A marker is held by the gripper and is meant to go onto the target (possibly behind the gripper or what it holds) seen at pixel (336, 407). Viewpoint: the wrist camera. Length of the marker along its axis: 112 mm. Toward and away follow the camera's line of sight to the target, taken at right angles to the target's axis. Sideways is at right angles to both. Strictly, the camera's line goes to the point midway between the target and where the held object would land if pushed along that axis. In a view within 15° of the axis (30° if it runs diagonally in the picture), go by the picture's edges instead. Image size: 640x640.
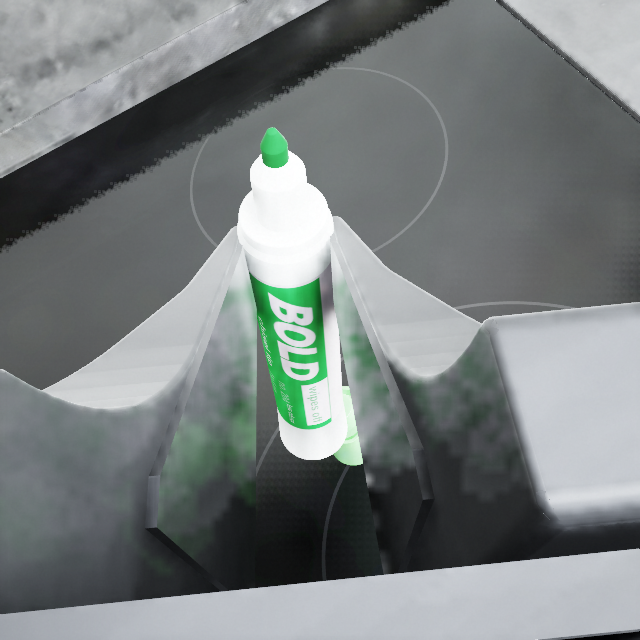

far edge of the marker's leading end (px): (298, 401)
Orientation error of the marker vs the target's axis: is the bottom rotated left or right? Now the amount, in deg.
left, 10 degrees
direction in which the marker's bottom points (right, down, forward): [0.05, 0.53, 0.85]
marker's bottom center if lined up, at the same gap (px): (333, 402)
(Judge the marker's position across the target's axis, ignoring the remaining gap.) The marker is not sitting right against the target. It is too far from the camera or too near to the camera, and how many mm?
Too near to the camera, by 4 mm.
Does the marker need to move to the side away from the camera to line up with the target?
Yes
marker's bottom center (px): (313, 428)
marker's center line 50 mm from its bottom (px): (300, 337)
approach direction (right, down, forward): [0.23, 0.49, 0.84]
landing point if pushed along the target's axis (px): (316, 433)
